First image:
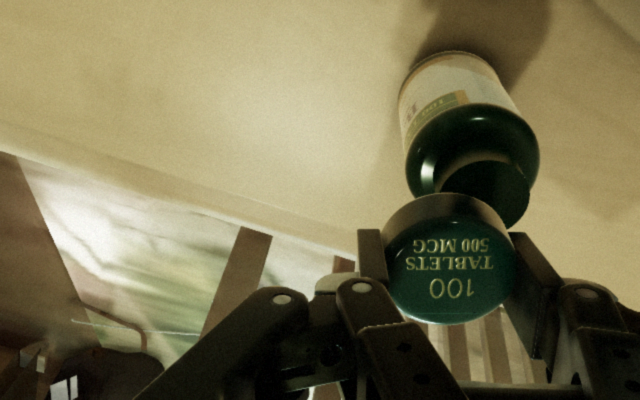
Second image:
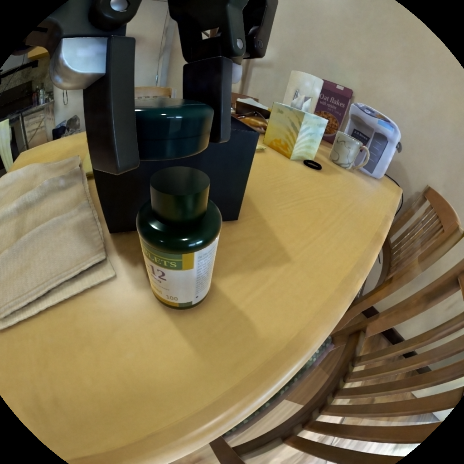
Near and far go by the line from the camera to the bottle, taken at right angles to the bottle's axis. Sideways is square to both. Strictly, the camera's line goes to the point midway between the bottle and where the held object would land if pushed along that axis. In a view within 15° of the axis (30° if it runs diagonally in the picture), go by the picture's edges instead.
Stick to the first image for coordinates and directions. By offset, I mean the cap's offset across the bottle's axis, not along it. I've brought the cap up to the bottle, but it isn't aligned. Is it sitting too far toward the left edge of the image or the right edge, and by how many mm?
The left edge, 17 mm
